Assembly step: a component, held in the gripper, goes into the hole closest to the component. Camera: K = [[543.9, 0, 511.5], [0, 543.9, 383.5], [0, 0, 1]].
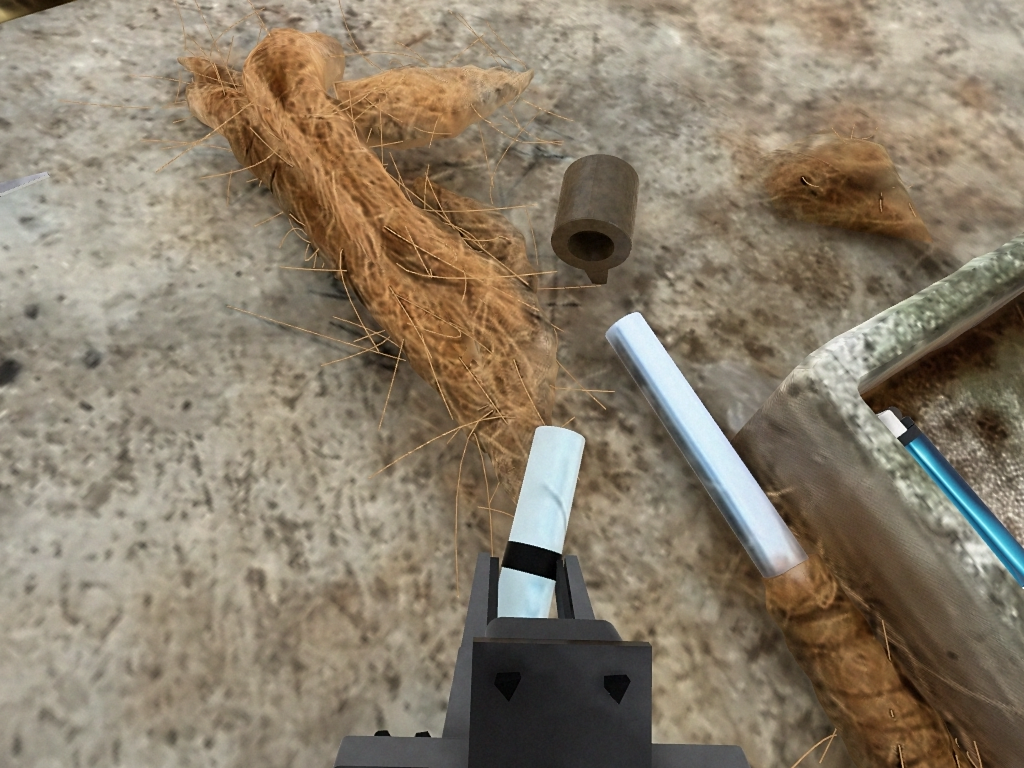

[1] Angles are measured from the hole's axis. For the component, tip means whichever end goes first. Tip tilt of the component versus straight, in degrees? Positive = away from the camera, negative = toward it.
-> -3°
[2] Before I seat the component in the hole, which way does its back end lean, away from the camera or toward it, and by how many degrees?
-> Away from the camera, by 3 degrees.
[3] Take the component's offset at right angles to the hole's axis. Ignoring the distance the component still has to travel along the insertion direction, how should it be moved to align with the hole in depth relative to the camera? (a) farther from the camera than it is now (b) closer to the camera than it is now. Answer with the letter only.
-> a
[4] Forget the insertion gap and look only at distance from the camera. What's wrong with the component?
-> Too close to the camera.
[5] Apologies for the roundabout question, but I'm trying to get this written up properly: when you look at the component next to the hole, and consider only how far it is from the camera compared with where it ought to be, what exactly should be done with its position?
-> Move it farther from the camera
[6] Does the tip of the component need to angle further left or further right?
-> Further left
